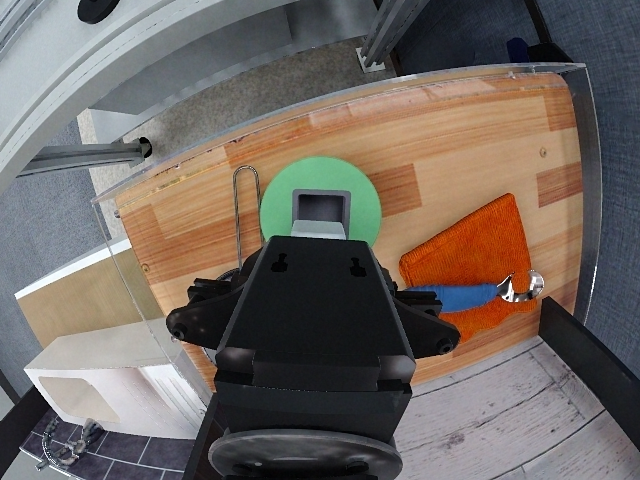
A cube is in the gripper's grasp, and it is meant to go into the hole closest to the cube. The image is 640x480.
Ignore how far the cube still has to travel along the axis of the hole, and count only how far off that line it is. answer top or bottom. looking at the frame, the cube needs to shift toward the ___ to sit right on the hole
top
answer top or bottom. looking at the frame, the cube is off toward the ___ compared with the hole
bottom
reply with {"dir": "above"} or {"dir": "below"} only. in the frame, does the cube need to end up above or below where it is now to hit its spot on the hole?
{"dir": "above"}
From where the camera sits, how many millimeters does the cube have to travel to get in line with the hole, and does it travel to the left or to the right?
2.3 mm, to the right
